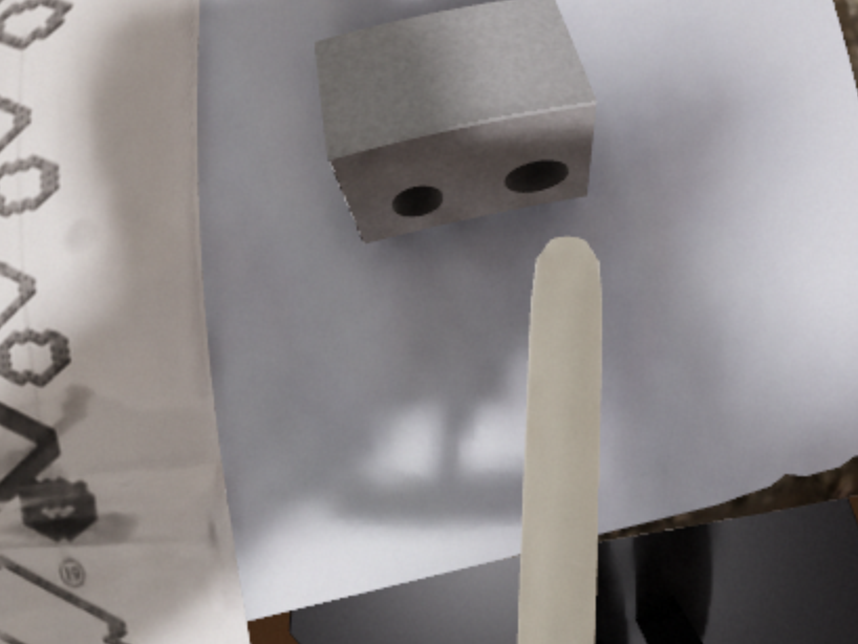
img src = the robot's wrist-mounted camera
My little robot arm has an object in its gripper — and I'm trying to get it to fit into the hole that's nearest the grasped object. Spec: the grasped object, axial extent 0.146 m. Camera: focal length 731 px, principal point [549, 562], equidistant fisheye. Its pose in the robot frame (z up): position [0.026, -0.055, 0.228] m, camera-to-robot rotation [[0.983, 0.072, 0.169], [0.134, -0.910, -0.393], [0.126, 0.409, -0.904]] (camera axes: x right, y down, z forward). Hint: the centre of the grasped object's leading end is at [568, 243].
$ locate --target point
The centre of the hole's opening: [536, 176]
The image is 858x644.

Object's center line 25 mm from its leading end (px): [564, 369]
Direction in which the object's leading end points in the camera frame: [0.03, -0.99, 0.13]
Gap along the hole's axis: 19 mm
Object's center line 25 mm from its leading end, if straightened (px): [604, 366]
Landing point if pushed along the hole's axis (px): [543, 164]

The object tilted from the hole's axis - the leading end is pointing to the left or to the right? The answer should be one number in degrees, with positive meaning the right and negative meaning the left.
15

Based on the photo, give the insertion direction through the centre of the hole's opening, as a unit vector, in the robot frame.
[-0.28, 0.80, -0.53]

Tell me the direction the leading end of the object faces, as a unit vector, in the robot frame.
[-0.02, 0.85, -0.52]

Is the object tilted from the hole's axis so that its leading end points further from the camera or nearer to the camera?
Further

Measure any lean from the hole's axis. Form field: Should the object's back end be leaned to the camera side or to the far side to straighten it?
The back end should be leaned 3° to the far side.

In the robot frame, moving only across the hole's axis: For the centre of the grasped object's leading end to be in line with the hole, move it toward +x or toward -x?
-x

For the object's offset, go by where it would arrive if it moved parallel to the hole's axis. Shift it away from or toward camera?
Away

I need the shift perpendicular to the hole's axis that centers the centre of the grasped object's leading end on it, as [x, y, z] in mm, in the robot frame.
[-0.7, -2.3, -3.1]
